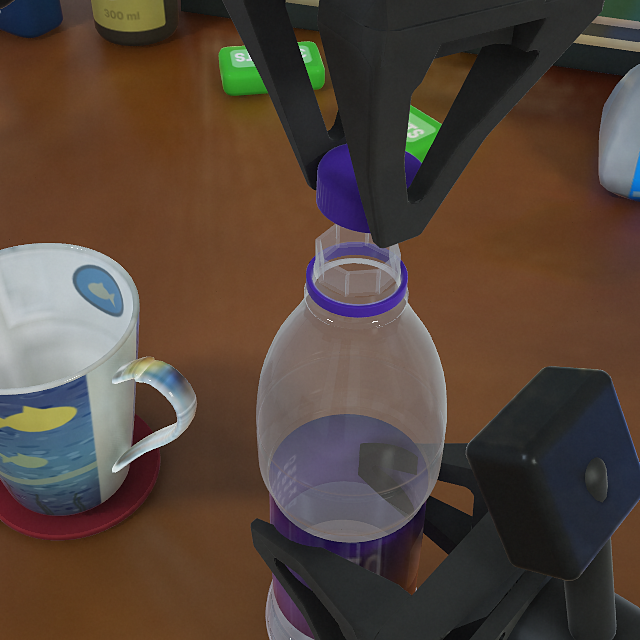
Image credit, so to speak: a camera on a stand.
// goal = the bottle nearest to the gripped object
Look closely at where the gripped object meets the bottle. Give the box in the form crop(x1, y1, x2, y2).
crop(240, 120, 440, 320)
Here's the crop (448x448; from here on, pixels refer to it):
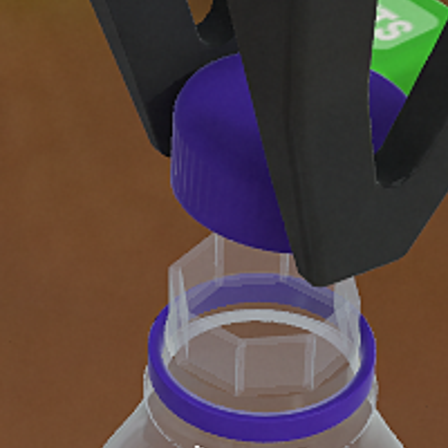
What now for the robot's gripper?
Swing the gripped object's top 4 degrees left and 3 degrees closer to the camera, pivoting on its leading end. Shift the gripped object 2.4 mm left and 6.7 mm closer to the camera. Then guide it straight on.
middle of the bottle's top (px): [264, 283]
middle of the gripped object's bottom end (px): [289, 186]
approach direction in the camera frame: [-0.01, 0.73, 0.69]
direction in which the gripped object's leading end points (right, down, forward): [-0.08, 0.76, 0.65]
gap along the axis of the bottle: 10.2 mm
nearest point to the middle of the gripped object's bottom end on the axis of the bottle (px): [267, 218]
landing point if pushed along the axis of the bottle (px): [285, 251]
